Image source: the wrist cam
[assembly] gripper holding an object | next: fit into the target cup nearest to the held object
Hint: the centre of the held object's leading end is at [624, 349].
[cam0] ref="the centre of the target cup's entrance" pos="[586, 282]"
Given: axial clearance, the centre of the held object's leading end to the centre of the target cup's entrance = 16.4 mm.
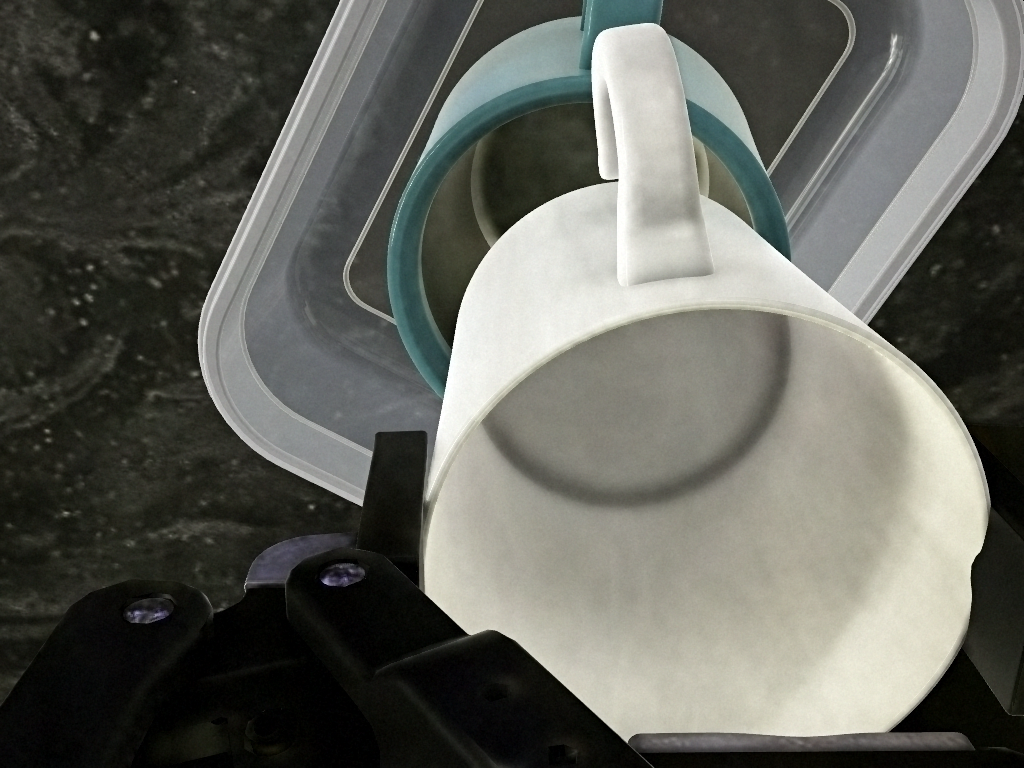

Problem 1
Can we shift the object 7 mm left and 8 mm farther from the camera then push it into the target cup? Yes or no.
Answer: No. That move goes the wrong way. Tilt the object's back end 6° left and 3° farther from the camera, pivoting on its leading end. Move the object 7 mm left and 8 mm closer to the camera. Then push it straight in.
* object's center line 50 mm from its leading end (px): [664, 462]
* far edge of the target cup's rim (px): [590, 447]
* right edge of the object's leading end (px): [794, 340]
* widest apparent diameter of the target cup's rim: 371 px
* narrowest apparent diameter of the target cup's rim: 348 px
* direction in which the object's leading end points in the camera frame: [-0.03, -0.37, 0.93]
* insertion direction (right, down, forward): [0.07, -0.41, 0.91]
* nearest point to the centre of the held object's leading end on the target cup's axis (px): [585, 311]
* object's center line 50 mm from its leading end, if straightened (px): [631, 476]
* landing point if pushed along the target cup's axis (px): [623, 318]
